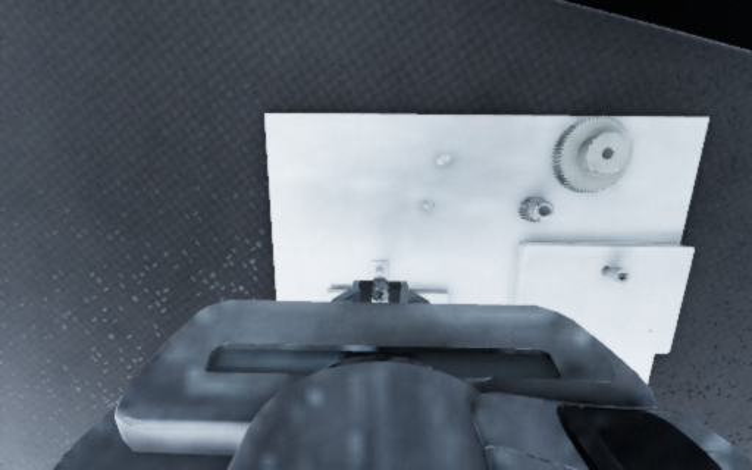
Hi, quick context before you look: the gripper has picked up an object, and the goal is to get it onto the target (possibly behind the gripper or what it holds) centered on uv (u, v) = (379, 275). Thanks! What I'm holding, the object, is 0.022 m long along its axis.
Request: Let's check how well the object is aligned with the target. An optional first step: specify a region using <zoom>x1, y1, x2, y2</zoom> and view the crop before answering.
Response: <zoom>320, 230, 470, 380</zoom>
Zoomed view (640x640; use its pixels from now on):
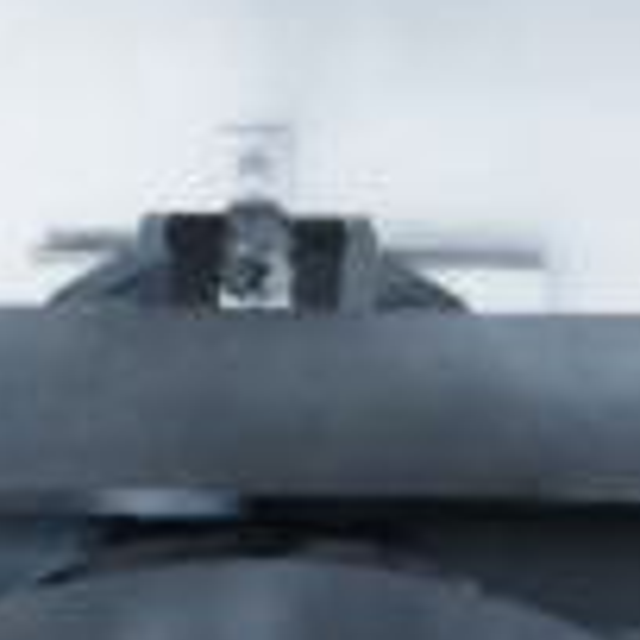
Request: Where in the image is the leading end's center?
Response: [256, 227]
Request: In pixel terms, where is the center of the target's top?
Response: [253, 192]
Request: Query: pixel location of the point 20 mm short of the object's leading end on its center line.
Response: [256, 296]
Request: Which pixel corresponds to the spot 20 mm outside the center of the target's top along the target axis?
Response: [254, 227]
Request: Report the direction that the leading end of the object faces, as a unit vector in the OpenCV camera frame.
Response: [0.02, -0.43, 0.90]
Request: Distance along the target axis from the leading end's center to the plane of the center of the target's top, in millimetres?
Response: Can't tell exactly at this size: roughly 0 to 24 mm. A closer look would help.
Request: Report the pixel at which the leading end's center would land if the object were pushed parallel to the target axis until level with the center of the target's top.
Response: [254, 192]
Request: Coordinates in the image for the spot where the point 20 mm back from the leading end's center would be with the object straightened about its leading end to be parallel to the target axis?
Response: [257, 269]
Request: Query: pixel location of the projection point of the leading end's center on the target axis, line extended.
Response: [254, 226]
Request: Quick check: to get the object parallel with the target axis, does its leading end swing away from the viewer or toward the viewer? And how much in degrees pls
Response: away, 14.9°
